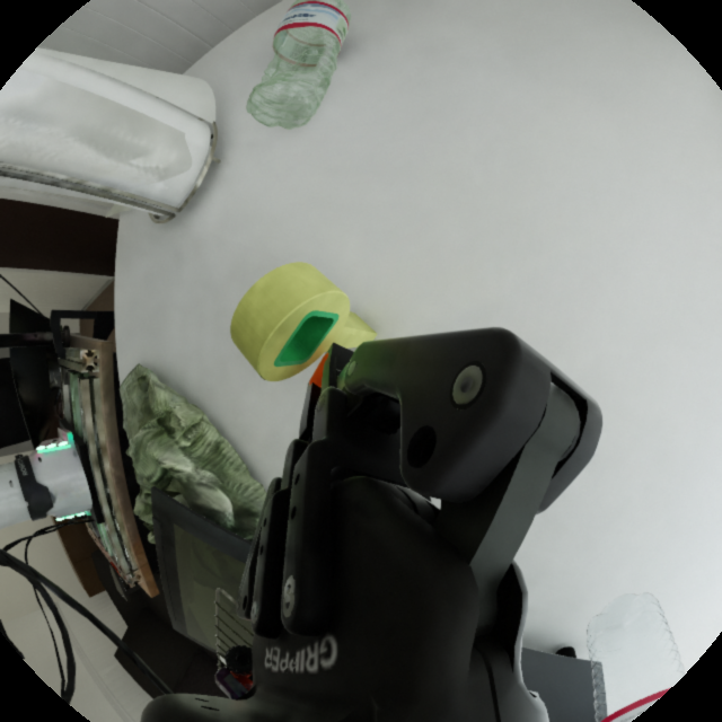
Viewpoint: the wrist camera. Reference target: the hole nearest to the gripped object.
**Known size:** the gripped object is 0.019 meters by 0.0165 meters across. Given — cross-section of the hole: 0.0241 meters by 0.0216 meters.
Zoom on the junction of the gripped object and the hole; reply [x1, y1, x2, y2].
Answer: [250, 290, 380, 420]
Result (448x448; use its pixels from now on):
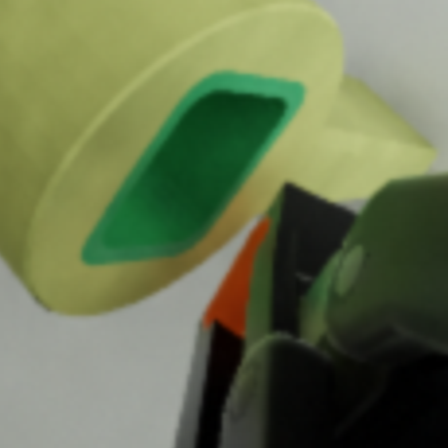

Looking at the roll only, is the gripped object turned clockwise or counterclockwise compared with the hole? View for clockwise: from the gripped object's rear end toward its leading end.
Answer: counterclockwise

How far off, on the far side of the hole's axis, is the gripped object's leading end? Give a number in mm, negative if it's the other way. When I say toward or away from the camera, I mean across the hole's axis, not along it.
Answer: 12.4

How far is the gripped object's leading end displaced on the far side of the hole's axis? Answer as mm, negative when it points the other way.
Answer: 12.4

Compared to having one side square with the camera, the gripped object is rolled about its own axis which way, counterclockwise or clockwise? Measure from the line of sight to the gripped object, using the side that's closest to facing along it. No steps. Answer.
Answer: counterclockwise

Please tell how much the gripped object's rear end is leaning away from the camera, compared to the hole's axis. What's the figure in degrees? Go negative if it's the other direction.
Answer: 11

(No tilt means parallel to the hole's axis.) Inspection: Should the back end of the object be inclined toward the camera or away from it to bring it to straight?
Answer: The back end should be inclined 11° toward the camera.

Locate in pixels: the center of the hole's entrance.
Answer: (196, 172)

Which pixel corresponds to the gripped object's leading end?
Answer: (246, 254)

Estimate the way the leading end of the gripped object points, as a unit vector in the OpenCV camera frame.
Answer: [-0.82, -0.57, 0.06]

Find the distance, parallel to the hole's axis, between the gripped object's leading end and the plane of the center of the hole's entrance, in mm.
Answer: 7.5 mm

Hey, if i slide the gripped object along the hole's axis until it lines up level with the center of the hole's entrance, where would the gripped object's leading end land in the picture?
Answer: (209, 216)
